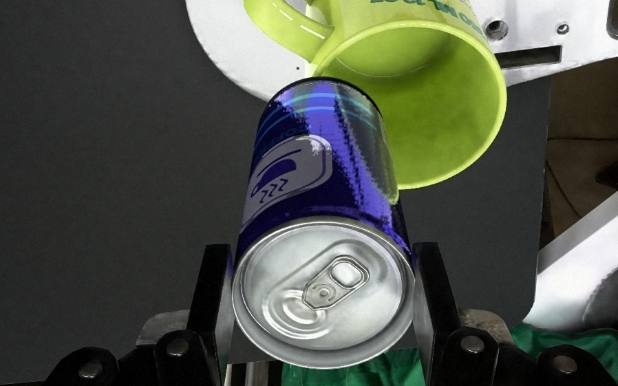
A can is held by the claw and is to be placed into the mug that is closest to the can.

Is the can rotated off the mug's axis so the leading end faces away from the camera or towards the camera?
Away
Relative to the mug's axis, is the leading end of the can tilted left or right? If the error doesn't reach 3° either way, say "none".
none
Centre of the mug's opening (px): [404, 113]
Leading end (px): [321, 135]
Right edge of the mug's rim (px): [500, 101]
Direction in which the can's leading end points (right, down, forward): [0.03, -0.47, 0.88]
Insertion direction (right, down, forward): [0.01, -0.62, 0.79]
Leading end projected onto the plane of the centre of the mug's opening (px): [320, 113]
